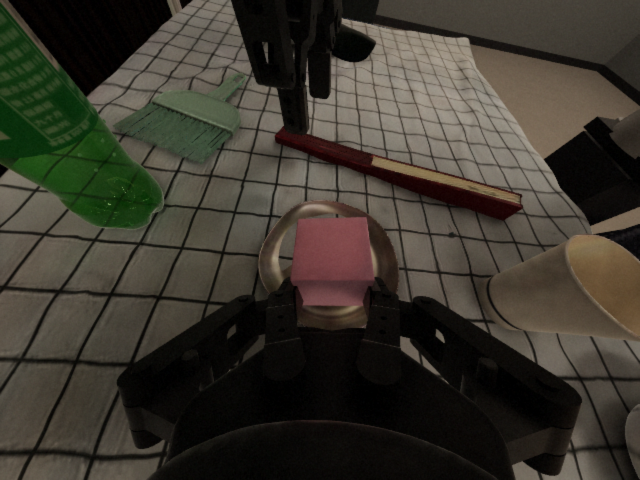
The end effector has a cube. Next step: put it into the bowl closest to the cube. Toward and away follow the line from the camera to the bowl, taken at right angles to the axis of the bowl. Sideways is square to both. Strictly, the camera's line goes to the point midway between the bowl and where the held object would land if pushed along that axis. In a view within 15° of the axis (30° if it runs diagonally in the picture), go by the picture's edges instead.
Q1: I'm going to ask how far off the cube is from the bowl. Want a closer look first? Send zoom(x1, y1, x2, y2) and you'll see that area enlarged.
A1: zoom(150, 120, 510, 480)
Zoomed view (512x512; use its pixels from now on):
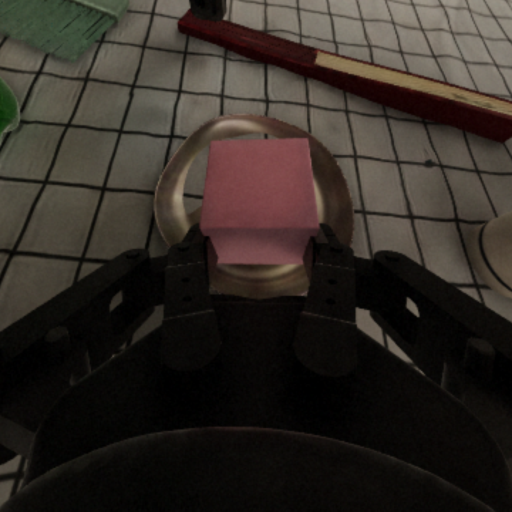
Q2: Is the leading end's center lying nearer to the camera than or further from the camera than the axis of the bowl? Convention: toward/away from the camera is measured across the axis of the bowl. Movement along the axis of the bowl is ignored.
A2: nearer
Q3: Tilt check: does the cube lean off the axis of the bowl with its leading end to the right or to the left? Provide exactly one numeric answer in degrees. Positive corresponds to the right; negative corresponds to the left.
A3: 14
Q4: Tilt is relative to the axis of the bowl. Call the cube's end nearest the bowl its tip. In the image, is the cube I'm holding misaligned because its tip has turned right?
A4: Yes
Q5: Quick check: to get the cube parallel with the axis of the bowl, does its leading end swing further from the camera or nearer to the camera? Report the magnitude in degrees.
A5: 2 deg further
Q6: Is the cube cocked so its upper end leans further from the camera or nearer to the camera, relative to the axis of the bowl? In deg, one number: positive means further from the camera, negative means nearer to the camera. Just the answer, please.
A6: 2
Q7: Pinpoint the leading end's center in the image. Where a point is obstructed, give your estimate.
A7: (259, 223)
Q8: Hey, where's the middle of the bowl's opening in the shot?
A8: (256, 193)
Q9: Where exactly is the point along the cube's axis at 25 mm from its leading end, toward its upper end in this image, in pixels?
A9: (259, 203)
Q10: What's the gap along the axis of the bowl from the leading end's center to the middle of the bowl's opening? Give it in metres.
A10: 0.014 m
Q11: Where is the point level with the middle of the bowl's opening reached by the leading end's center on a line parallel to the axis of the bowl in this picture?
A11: (255, 229)
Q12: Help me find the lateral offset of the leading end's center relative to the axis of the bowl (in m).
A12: 0.026
